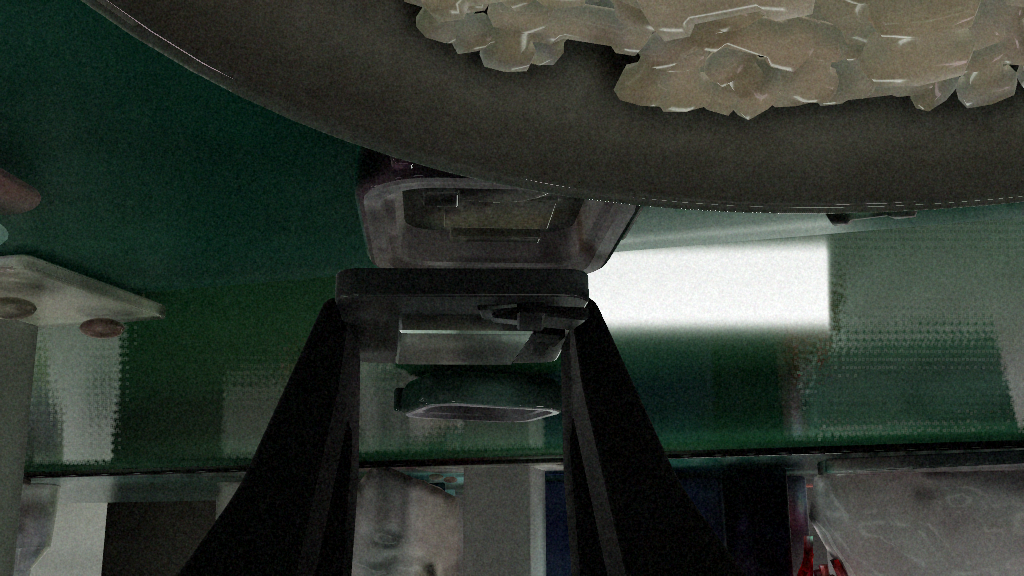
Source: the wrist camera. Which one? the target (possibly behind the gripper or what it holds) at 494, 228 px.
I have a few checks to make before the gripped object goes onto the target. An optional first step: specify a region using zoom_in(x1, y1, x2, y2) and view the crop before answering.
zoom_in(230, 0, 780, 550)
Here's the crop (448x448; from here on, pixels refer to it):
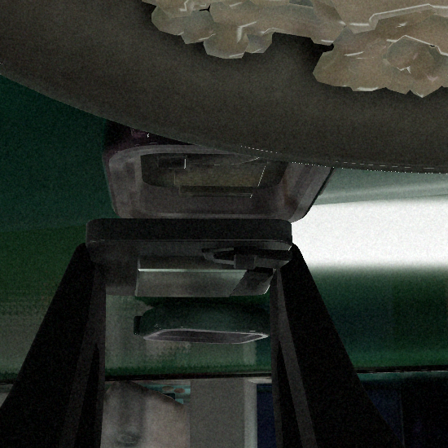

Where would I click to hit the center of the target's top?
(215, 185)

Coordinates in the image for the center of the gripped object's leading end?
(187, 252)

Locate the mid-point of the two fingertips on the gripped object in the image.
(187, 260)

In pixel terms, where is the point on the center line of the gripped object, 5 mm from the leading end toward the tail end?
(187, 282)

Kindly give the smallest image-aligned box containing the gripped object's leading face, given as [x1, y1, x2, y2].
[84, 217, 294, 278]

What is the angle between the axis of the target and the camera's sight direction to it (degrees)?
72

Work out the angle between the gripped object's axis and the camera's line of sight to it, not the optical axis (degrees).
76

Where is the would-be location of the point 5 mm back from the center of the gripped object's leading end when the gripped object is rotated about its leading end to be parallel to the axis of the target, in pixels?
(187, 282)

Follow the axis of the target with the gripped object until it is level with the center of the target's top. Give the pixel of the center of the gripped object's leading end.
(187, 182)

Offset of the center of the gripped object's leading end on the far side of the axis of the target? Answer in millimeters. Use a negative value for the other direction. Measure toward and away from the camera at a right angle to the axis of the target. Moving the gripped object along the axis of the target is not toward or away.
-1.6

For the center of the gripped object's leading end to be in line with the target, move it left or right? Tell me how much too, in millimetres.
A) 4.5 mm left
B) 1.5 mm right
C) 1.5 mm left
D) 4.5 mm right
D

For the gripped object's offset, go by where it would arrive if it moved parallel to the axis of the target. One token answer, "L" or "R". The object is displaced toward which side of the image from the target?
L

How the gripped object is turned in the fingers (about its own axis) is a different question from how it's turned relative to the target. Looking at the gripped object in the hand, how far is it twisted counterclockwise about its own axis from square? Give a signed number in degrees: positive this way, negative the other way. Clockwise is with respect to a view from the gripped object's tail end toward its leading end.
-1

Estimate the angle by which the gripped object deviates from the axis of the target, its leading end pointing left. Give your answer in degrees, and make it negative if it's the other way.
+1

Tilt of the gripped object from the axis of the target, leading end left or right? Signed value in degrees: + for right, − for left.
-1

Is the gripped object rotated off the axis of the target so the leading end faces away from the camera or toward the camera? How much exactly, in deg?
1° away
